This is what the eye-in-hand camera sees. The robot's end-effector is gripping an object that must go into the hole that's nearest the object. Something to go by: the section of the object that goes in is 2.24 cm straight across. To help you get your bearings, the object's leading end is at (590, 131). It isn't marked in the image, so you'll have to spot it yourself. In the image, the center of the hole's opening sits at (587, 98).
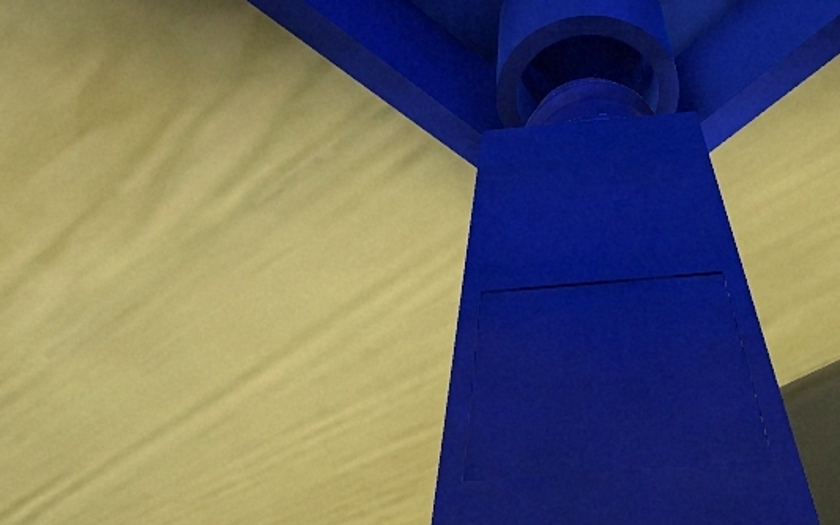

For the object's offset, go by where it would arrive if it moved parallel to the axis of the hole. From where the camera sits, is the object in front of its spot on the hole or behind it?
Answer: behind

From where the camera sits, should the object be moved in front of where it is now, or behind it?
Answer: in front

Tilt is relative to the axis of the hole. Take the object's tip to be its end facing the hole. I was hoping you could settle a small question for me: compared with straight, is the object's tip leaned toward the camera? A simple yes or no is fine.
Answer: No

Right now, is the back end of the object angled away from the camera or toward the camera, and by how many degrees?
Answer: Toward the camera, 7 degrees

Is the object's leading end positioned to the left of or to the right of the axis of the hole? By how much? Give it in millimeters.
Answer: 0.0 mm
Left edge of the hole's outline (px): (516, 105)
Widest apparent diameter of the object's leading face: 121 px
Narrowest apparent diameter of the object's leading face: 107 px
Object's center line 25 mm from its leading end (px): (597, 211)
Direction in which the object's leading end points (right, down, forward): [0.00, -0.55, 0.84]
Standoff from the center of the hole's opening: 7.0 mm
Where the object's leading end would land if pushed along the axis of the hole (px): (588, 108)
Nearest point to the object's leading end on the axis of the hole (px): (589, 120)
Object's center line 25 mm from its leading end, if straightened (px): (599, 228)
